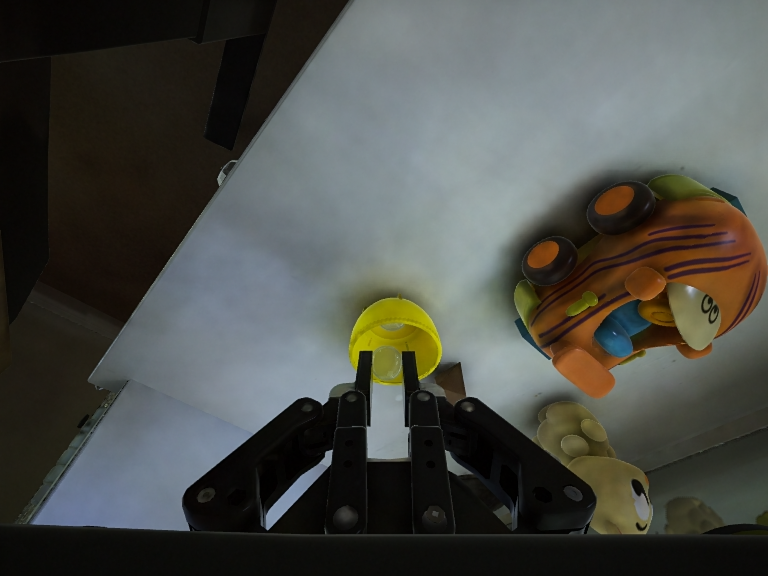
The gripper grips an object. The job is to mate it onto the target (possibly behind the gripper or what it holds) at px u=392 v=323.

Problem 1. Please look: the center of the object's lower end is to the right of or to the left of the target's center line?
Left
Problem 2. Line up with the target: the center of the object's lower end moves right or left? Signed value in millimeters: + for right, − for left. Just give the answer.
4.8
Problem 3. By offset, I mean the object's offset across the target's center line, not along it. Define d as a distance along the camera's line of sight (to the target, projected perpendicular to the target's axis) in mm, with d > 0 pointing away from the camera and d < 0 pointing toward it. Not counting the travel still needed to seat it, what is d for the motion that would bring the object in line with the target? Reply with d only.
6.6
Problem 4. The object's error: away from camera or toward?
Toward the camera.
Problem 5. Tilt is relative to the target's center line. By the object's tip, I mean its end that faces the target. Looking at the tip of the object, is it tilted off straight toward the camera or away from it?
Away
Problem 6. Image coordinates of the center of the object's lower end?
(386, 361)
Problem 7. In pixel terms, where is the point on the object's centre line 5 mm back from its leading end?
(386, 364)
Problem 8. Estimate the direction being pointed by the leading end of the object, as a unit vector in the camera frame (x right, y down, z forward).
[-0.01, -0.17, 0.99]
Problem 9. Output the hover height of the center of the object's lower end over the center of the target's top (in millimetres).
39.5
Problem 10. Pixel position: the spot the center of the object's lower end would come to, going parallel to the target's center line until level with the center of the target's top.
(384, 316)
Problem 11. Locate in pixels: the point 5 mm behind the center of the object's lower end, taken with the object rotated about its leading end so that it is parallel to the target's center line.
(386, 368)
